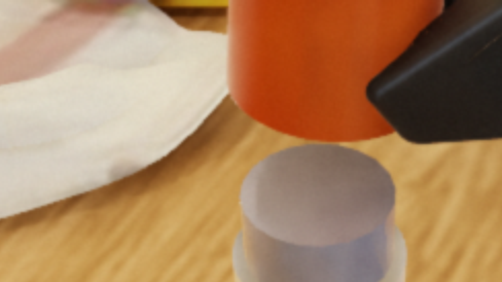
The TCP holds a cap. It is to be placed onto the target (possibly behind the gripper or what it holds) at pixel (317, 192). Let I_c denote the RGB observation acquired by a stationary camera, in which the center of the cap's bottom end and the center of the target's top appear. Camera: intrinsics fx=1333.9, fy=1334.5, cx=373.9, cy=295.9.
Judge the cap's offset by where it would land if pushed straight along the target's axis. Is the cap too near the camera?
No
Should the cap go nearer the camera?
Yes
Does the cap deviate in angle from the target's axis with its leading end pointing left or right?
left
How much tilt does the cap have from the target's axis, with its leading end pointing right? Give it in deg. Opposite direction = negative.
-5
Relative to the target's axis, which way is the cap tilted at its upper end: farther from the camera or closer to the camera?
farther
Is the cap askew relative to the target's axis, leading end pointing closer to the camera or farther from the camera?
closer
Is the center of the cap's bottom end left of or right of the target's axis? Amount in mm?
1.9 mm right
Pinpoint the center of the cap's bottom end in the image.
(329, 83)
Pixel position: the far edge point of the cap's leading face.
(326, 29)
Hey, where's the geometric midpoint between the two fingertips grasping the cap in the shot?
(337, 53)
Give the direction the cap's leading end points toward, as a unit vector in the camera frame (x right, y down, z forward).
[-0.09, 0.74, 0.67]
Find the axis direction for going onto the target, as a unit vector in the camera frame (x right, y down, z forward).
[-0.01, 0.70, 0.71]
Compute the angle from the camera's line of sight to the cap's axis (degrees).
57
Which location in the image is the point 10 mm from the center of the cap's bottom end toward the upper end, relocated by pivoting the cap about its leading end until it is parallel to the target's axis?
(327, 18)
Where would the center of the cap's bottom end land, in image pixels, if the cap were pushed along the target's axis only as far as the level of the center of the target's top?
(330, 188)
